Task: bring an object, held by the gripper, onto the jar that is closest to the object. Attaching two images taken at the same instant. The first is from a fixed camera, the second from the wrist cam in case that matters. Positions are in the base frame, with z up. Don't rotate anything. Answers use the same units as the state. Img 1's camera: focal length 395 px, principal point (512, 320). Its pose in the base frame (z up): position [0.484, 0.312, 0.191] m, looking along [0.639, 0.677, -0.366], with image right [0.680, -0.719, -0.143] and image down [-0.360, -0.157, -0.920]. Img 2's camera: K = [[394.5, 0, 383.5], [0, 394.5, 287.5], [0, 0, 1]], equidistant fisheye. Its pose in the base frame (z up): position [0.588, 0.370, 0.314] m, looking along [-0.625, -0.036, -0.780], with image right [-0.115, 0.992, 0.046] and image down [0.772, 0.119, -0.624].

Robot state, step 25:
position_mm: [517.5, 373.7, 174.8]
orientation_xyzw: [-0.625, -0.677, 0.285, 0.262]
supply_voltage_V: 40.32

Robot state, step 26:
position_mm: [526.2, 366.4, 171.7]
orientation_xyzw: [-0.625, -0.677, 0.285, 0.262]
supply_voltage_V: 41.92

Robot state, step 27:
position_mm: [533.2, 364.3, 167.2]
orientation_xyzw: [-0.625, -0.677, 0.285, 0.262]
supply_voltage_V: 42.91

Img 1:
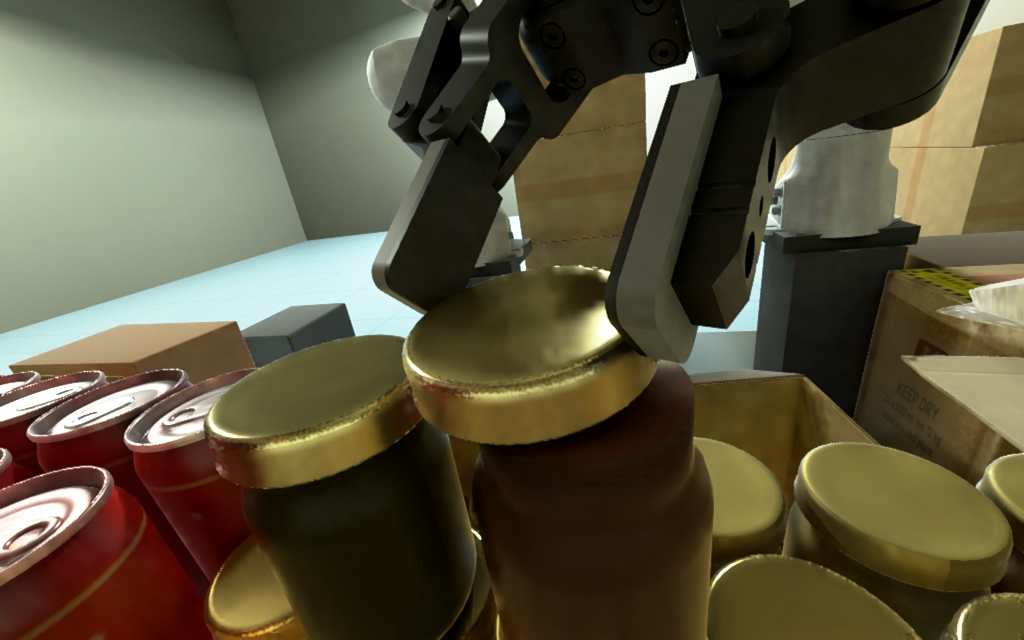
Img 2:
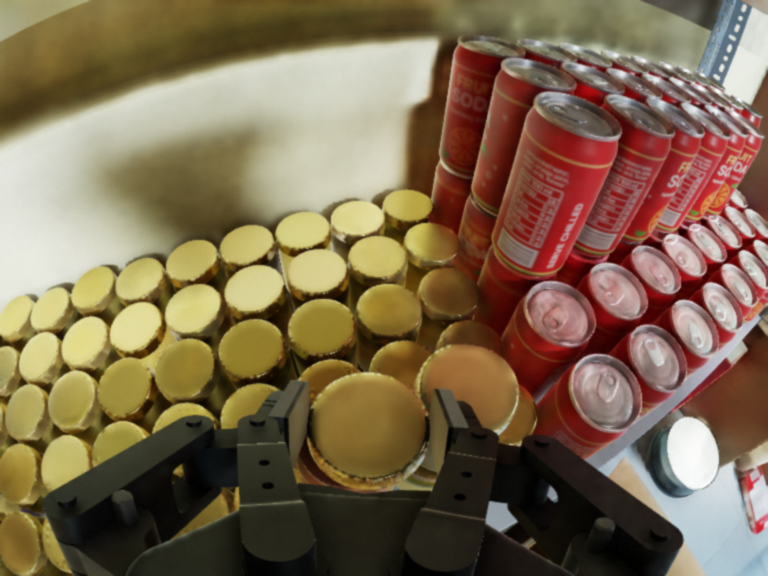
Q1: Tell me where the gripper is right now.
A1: [533.2, 364.3, 167.2]

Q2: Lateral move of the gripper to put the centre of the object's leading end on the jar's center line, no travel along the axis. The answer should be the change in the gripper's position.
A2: [1.4, -9.9, 0.0]
